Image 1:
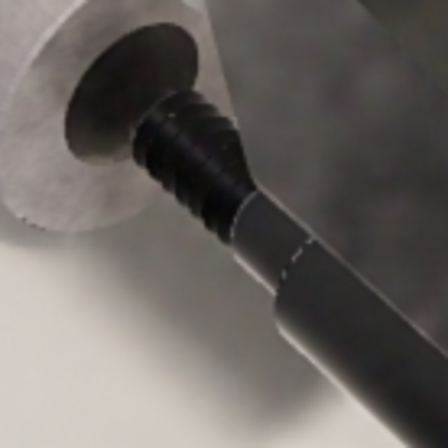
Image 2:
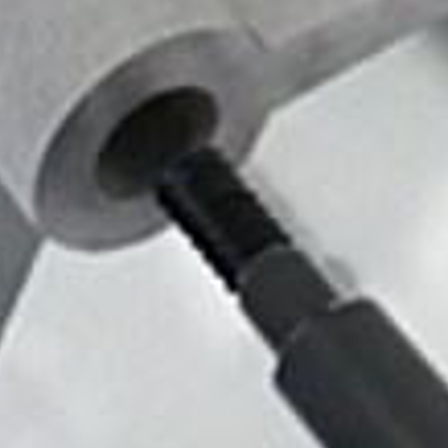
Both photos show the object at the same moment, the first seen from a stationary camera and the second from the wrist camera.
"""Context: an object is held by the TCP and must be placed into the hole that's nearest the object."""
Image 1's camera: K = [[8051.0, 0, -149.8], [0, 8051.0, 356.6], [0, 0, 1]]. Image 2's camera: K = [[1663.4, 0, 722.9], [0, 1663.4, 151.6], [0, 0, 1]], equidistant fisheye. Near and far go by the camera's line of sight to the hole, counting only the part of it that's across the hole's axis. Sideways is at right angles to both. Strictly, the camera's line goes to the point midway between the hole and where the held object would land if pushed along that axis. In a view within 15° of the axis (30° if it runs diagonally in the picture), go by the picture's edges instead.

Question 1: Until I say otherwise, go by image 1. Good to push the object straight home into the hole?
Yes. It's lined up and straight, so push it straight in.
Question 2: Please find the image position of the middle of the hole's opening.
[131, 94]
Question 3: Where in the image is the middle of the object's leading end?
[153, 114]
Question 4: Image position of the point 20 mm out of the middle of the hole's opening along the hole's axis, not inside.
[274, 221]
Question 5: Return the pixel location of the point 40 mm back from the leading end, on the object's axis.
[440, 376]
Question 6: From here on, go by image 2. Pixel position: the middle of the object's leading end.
[177, 161]
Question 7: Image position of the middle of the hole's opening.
[157, 144]
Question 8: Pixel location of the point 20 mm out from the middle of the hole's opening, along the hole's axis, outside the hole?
[273, 284]
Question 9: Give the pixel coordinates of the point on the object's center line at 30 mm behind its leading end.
[357, 383]
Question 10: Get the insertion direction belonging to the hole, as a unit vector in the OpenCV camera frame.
[-0.68, -0.64, 0.36]
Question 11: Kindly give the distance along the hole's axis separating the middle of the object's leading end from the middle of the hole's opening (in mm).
2.7 mm
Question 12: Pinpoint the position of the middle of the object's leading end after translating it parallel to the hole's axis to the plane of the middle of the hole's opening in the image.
[162, 143]
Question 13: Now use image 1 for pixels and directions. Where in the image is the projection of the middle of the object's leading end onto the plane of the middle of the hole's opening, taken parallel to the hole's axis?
[134, 97]
